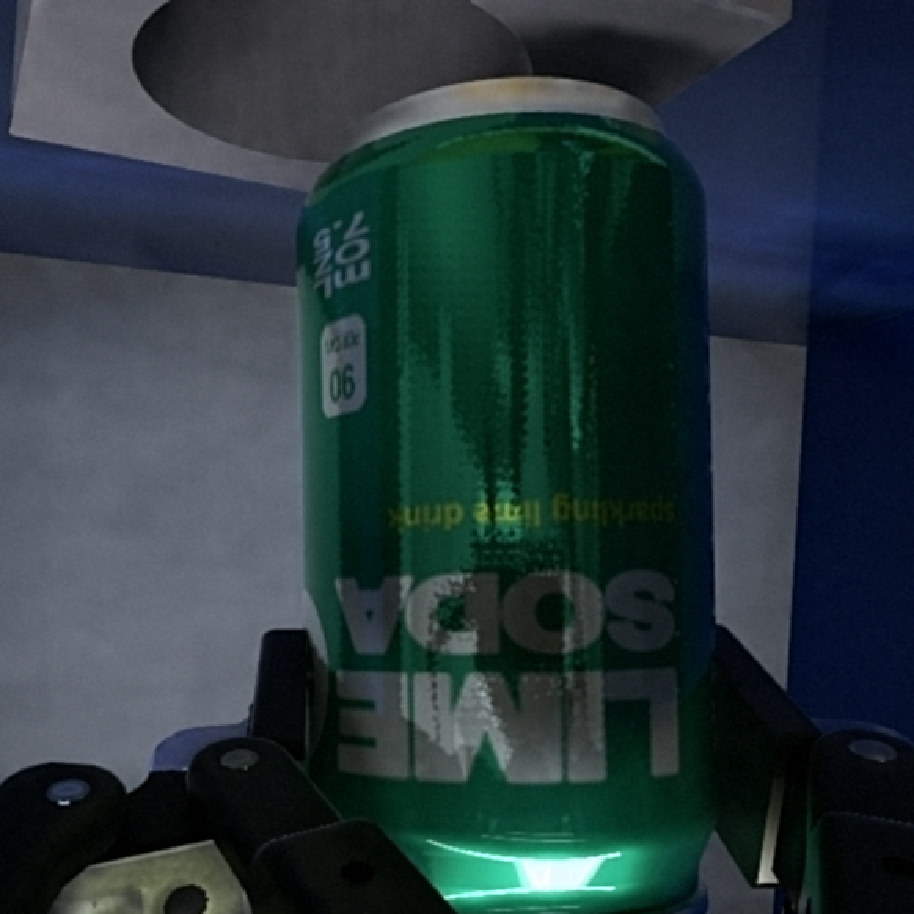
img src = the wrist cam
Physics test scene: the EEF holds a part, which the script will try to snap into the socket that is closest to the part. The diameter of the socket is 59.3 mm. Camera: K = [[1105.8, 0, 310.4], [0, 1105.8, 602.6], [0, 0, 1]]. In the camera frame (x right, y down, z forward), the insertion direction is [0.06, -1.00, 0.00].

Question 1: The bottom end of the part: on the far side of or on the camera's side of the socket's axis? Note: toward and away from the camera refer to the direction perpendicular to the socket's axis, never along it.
Camera's side
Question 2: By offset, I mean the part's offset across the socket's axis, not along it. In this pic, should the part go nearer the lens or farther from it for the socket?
Farther
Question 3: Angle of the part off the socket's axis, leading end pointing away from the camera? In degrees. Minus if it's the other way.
0
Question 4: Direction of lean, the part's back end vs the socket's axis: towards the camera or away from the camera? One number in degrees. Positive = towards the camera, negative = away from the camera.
0
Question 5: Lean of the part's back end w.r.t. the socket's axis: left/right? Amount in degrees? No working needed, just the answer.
Right, 5 degrees
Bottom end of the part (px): (493, 154)
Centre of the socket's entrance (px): (331, 82)
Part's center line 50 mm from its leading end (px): (500, 501)
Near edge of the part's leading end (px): (513, 73)
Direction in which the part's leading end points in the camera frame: [-0.02, -1.00, 0.01]
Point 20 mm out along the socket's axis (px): (323, 215)
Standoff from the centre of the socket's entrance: 12 mm
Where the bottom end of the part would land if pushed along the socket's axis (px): (498, 70)
